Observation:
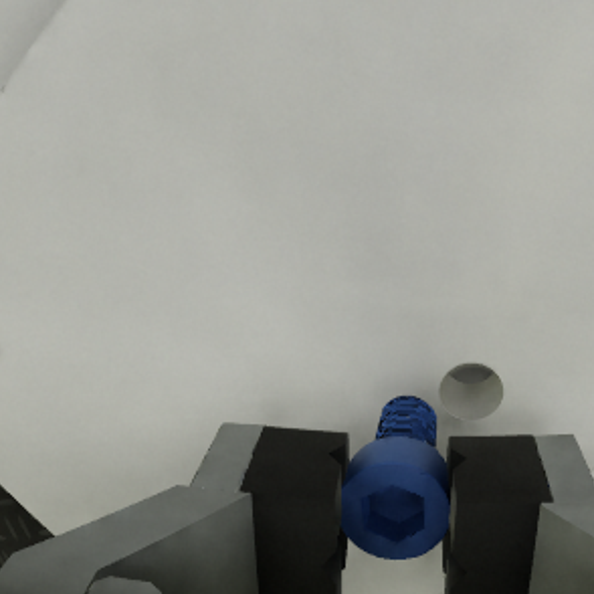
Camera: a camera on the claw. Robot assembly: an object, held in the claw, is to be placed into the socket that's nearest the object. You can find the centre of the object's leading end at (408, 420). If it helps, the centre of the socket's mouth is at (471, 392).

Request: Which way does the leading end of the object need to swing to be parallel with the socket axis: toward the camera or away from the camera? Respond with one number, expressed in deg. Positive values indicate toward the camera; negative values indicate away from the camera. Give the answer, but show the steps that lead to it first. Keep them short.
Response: Leading end at (408, 420)
20 mm back along its center line: (399, 482)
If it were straight, that would be at (396, 492)
The difference has a component of 10.2 px toward the camera
At about 6.96 px/mm, that's 10.2 / 6.96 = 1.5 mm
Its tail end leans asin(1.5 / 20) = 4° that way, so its leading end points away from the camera
=> 4
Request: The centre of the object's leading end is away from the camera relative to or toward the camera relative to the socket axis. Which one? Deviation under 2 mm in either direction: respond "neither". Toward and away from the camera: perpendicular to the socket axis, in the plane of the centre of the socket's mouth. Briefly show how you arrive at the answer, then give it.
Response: Leading end at (408, 420), socket at (471, 392)
Gap along the axis ≈ 1.5 mm
Pushed straight in, it lands at (409, 415)
Its miss has a component of 27.5 px away from the camera
Scale that way ≈ 6.2 px/mm
Offset = 27.5 / 6.2 = 4.4 mm
=> Away
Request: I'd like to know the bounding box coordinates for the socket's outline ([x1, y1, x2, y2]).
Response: [439, 364, 502, 420]
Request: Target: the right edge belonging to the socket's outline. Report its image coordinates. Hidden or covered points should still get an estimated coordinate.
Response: (502, 394)
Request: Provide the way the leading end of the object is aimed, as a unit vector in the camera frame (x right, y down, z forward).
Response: [0.06, -0.04, 1.00]
